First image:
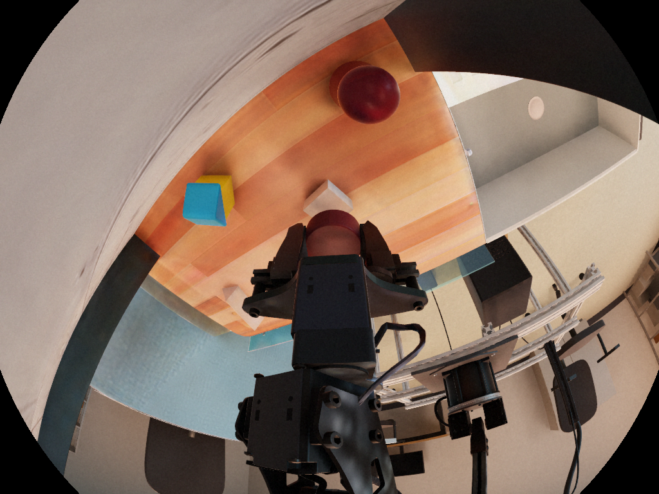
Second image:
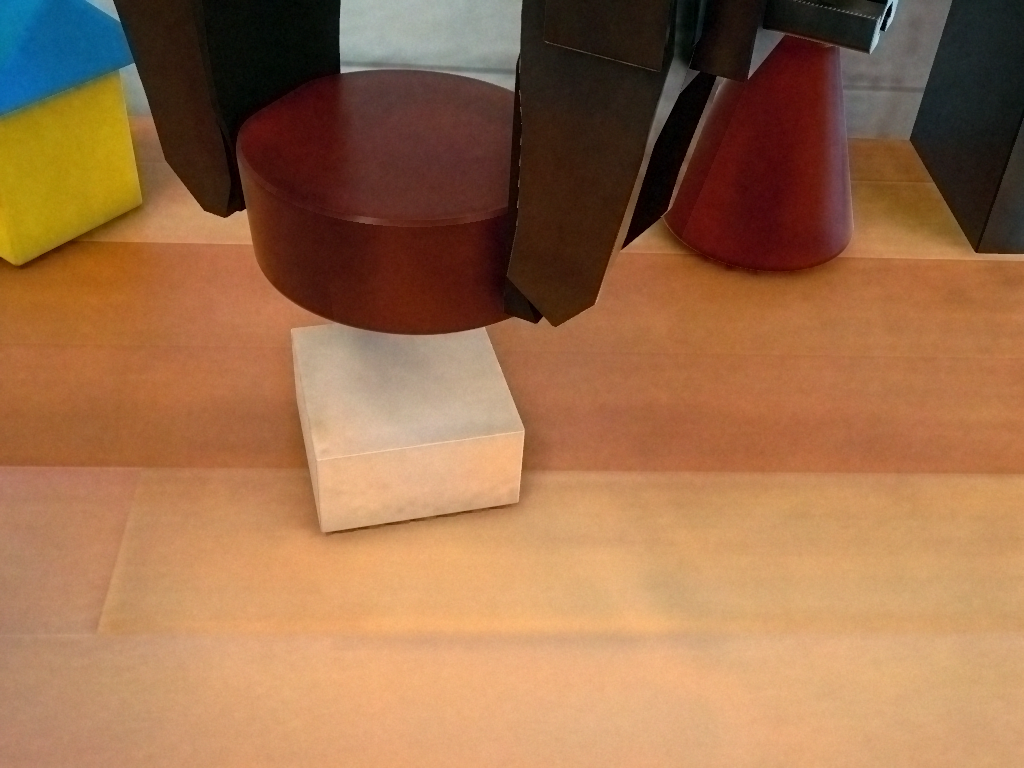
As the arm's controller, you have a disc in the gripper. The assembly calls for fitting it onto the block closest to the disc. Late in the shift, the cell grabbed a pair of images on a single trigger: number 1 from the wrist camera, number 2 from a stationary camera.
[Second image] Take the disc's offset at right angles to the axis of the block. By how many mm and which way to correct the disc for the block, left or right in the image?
1.5 mm left
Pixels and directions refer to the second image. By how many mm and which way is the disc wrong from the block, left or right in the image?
1.5 mm right
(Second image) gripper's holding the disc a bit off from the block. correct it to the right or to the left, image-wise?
to the left
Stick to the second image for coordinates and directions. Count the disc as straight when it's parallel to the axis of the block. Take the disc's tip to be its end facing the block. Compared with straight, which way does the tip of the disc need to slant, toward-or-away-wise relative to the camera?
Away from the camera
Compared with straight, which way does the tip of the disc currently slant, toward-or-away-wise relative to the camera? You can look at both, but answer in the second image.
Toward the camera
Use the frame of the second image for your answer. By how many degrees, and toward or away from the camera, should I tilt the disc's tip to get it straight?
2.3 degrees, away from the camera.
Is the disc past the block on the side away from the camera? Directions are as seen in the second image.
No
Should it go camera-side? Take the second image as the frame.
No.
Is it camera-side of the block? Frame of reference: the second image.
Yes.
